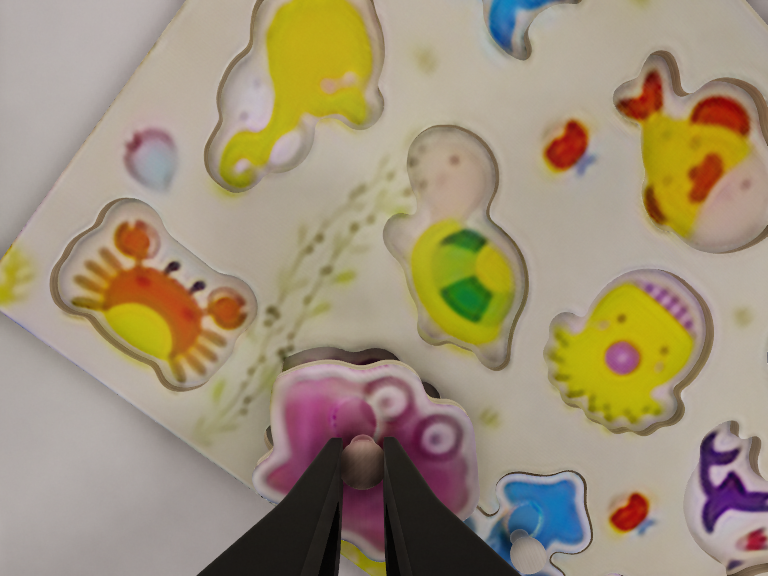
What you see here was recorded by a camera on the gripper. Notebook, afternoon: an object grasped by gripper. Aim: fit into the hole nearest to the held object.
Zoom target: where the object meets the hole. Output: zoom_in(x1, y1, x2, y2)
zoom_in(160, 106, 630, 576)
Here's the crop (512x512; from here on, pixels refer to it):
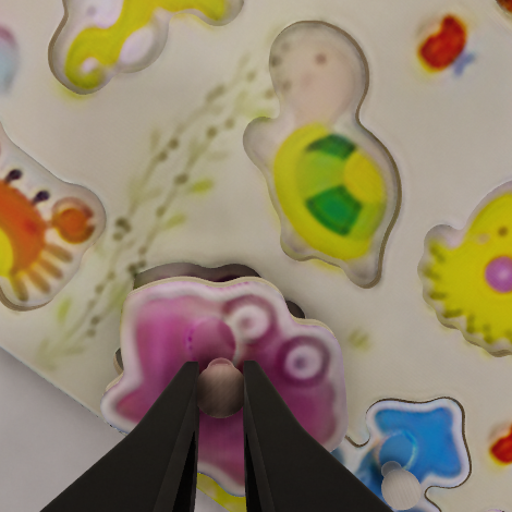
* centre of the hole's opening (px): (217, 346)
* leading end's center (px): (228, 376)
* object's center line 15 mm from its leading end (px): (230, 413)
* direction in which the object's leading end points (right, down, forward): [-0.06, -0.16, 0.99]
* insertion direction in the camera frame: [-0.05, -0.16, 0.99]
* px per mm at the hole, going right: 3.2
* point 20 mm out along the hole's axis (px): (217, 381)
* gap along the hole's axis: 27 mm
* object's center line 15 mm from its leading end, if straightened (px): (230, 413)
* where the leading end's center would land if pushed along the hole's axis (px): (227, 329)
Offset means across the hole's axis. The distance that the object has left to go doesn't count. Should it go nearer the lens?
No
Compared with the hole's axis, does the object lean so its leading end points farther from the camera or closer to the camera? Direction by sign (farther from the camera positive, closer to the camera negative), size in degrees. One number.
-0.1
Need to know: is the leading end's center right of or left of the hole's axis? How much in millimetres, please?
right, 3 mm
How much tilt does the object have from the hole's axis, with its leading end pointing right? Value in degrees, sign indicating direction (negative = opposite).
-0.2
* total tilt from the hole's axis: 0.2°
